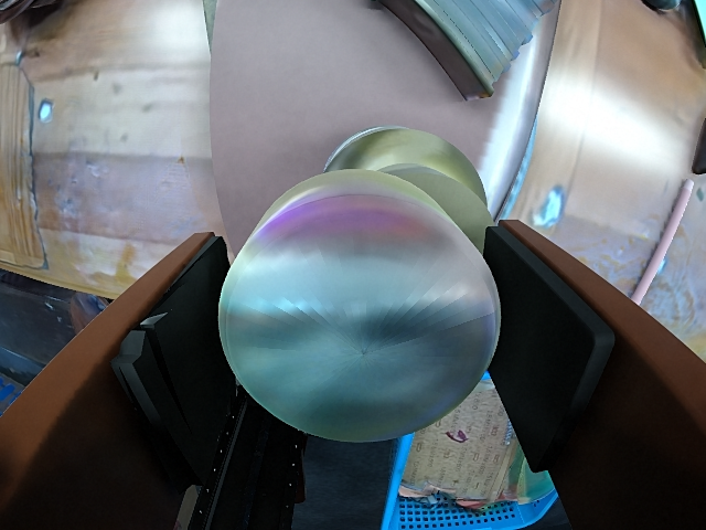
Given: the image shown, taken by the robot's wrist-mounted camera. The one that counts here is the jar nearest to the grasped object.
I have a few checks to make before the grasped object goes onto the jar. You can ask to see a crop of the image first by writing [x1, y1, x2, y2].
[170, 70, 590, 490]
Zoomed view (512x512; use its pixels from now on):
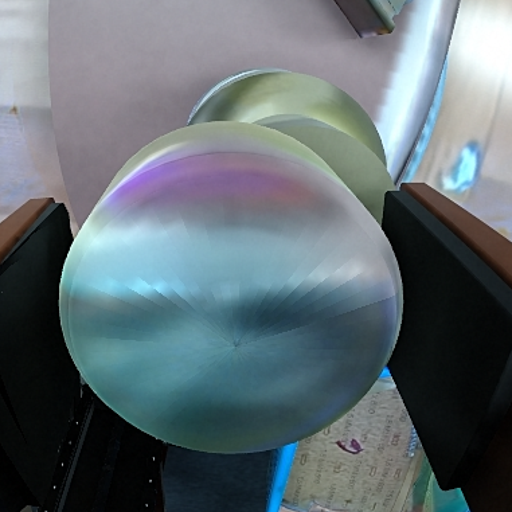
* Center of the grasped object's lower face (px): (228, 264)
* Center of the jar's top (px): (306, 223)
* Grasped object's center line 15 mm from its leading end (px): (231, 313)
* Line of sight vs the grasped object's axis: 27 degrees
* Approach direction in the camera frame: [0.00, -0.38, 0.92]
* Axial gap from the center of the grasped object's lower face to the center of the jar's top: 10.2 mm
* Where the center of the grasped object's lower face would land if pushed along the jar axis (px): (227, 241)
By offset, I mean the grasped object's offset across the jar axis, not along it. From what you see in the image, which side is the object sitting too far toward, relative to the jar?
The left
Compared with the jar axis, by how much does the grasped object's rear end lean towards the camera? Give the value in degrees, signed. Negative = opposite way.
-1
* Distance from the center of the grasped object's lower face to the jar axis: 15.4 mm
